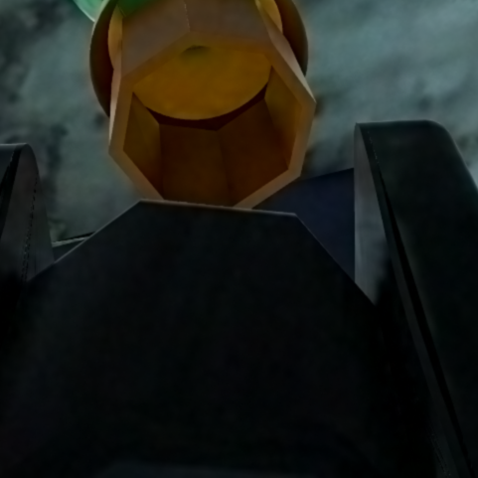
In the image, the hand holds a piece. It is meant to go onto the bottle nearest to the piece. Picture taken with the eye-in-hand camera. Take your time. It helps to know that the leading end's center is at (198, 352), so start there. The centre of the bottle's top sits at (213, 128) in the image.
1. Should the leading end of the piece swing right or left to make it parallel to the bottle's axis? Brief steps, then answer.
Leading end at (198, 352)
10 mm back along its center line: (195, 463)
If it were straight, that would be at (210, 464)
The difference has a component of 14.3 px left
At about 16.58 px/mm, that's 14.3 / 16.58 = 0.9 mm
Its rear end leans asin(0.9 / 10) = 5° that way, so its leading end points right
Answer: Left

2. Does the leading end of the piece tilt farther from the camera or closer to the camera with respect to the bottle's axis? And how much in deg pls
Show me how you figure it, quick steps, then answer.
Leading end at (198, 352)
10 mm back along its center line: (195, 463)
If it were straight, that would be at (210, 464)
The difference has a component of 3.0 px closer to the camera
At about 13.18 px/mm, that's 3.0 / 13.18 = 0.2 mm
Its rear end leans asin(0.2 / 10) = 1° that way, so its leading end points farther from the camera
Answer: 1° farther

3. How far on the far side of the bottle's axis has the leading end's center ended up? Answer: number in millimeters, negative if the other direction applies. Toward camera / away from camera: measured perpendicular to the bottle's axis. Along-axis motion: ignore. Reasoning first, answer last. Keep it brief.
Leading end at (198, 352), bottle at (213, 128)
Gap along the axis ≈ 31.4 mm
Pushed straight on, it lands at (176, 146)
Its miss has a component of 11.7 px farther from the camera
Scale that way ≈ 8.72 px/mm
Offset = 11.7 / 8.72 = 1.3 mm
Answer: 1.3

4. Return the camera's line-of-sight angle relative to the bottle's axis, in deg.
27

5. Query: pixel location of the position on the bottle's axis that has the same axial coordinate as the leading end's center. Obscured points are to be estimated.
(252, 326)
